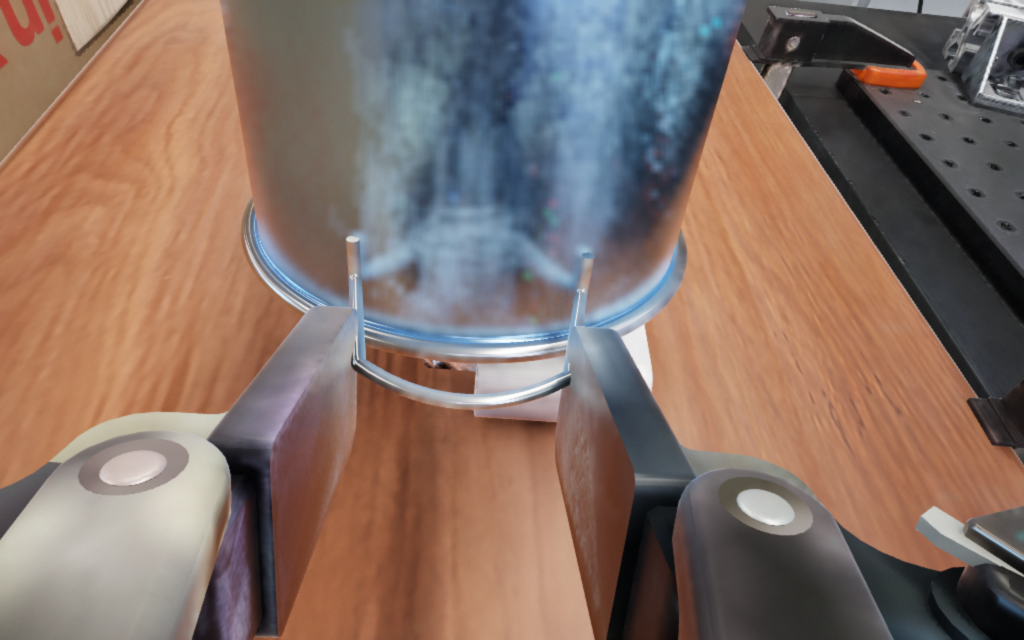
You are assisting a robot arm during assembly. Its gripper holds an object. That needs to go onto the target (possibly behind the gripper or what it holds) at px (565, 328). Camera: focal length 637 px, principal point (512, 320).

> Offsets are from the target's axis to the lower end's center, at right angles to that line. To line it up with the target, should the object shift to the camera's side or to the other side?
the other side

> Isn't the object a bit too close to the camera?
Yes

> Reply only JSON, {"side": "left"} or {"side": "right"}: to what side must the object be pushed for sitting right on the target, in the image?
{"side": "right"}

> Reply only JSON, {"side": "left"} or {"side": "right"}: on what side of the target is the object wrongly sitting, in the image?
{"side": "left"}

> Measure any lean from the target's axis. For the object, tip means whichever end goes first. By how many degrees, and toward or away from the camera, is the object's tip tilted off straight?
9 degrees, toward the camera.
